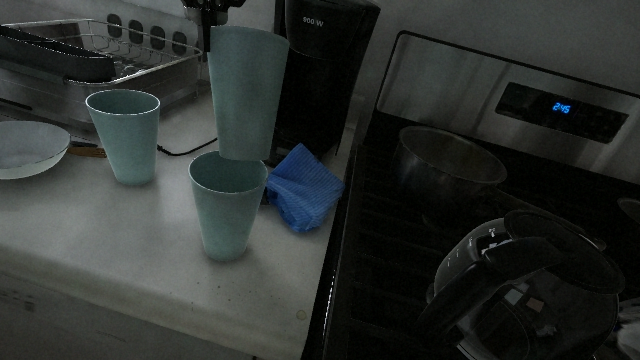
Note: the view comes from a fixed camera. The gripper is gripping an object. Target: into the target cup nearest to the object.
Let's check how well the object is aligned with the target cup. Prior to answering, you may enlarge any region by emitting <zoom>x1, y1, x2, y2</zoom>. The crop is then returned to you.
<zoom>140, 0, 380, 240</zoom>
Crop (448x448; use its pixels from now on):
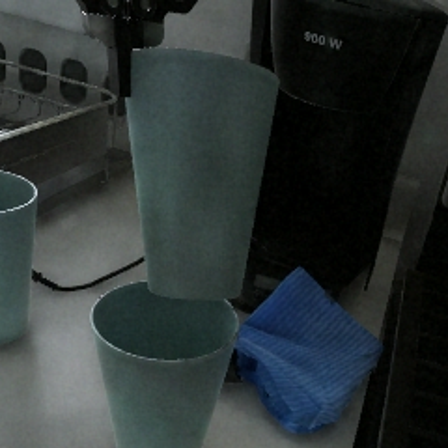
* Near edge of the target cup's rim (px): (163, 359)

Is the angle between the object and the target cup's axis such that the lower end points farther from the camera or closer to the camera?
Closer

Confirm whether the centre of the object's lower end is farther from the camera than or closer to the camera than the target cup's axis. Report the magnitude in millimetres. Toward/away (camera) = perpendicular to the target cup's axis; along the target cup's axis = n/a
8.2 mm farther

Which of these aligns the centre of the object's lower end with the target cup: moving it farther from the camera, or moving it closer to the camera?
Closer

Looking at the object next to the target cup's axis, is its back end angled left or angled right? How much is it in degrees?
3 degrees left

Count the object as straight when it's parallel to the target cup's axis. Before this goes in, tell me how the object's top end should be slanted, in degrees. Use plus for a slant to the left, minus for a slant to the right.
-3°
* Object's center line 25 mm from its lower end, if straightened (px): (198, 258)
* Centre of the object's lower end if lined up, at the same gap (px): (169, 298)

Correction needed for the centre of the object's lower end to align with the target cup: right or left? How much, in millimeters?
15.3 mm left

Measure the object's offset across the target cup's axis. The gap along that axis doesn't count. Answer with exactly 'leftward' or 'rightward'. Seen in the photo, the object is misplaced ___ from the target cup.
rightward
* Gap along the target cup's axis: 13.4 mm
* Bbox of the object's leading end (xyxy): [148, 287, 240, 300]
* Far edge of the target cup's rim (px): (171, 281)
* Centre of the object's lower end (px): (195, 293)
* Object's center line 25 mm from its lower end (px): (196, 253)
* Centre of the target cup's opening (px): (168, 316)
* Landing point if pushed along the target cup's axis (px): (193, 311)
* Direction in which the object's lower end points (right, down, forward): [-0.08, 0.98, 0.20]
